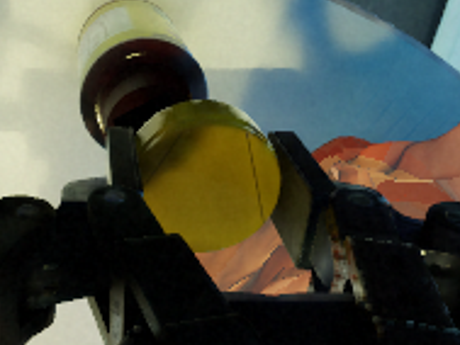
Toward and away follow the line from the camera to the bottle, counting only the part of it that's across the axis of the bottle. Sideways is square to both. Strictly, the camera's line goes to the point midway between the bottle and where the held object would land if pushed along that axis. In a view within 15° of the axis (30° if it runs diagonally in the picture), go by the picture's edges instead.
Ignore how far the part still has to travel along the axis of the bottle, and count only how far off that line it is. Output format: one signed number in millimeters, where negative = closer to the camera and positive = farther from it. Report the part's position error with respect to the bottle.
-2.2
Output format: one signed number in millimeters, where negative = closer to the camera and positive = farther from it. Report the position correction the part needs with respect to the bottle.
2.2
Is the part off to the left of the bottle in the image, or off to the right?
It's off to the right.
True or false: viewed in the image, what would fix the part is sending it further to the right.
False
